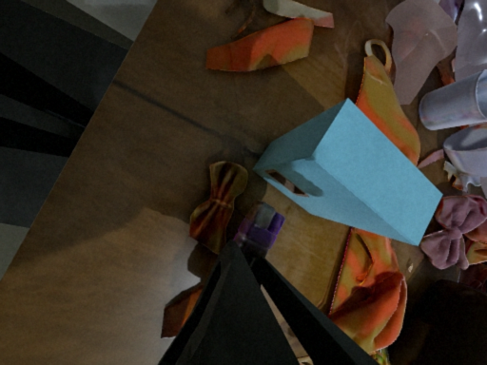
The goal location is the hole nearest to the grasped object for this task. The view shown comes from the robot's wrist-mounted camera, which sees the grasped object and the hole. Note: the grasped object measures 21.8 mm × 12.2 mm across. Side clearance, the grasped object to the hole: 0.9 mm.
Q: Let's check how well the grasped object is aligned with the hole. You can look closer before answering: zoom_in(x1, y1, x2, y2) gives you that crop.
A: zoom_in(240, 160, 370, 290)
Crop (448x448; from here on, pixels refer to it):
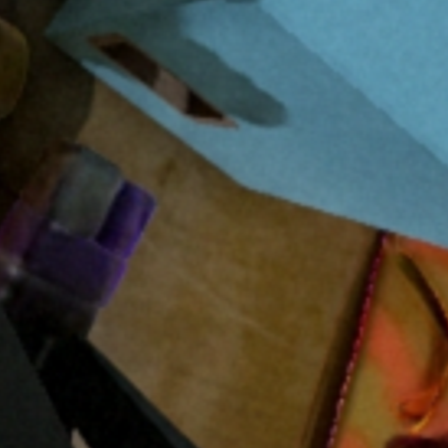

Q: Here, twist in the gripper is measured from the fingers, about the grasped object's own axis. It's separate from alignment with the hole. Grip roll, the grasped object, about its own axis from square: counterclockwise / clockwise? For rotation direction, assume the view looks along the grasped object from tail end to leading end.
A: clockwise

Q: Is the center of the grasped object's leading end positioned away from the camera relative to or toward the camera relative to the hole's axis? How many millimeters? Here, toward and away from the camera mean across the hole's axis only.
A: Can't tell exactly from this view: somewhere between 0.0 mm and 10.0 mm away. I'd look again from closer, or from another side.

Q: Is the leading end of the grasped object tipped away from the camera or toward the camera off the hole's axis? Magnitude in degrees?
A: 1 degree toward

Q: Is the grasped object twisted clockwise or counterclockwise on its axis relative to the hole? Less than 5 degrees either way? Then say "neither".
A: clockwise

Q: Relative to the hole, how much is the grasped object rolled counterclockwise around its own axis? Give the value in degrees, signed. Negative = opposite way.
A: -12

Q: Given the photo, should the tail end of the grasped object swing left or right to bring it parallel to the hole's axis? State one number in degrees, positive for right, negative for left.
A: -4

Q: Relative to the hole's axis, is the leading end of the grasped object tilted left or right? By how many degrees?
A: 4 degrees left
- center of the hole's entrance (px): (159, 82)
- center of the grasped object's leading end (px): (107, 162)
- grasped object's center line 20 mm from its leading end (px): (55, 259)
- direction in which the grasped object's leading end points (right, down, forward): [0.49, -0.86, 0.14]
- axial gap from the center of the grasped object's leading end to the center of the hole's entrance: 17.2 mm
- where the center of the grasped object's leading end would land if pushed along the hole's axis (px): (156, 86)
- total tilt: 4 degrees
